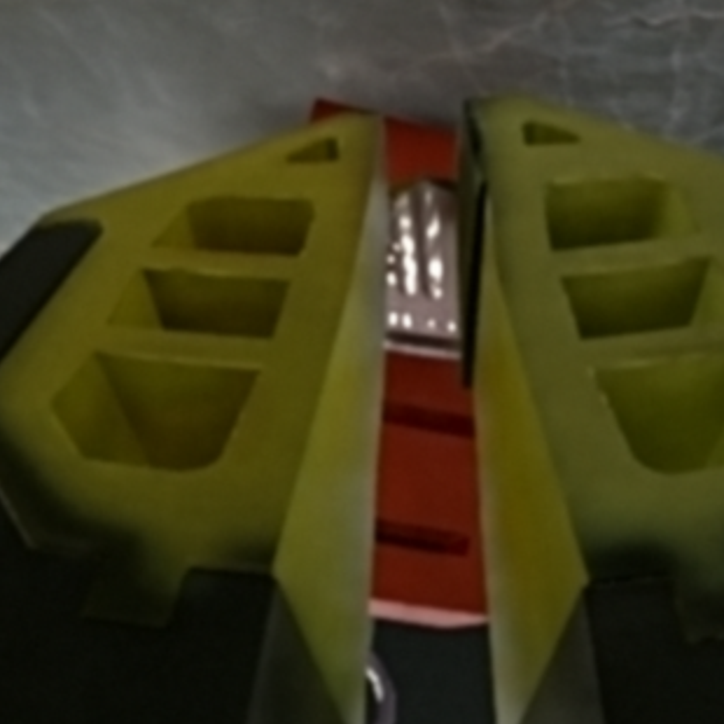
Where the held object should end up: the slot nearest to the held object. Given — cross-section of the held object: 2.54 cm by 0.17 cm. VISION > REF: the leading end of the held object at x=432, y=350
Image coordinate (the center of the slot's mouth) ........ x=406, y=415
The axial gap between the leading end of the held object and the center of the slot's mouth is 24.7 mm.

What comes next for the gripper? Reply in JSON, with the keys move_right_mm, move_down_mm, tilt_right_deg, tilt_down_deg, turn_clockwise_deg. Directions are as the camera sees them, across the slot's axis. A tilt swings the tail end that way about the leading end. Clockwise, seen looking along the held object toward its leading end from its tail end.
{"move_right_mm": 1.9, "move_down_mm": 4.0, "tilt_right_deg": 15, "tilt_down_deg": 2, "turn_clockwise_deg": -1}

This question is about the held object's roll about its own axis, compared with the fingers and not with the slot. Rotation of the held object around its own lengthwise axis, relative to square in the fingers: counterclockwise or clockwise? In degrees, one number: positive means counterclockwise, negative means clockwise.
-10
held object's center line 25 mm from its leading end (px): x=429, y=282
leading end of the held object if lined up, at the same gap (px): x=445, y=376
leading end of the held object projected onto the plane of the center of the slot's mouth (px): x=395, y=392
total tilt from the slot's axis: 16°
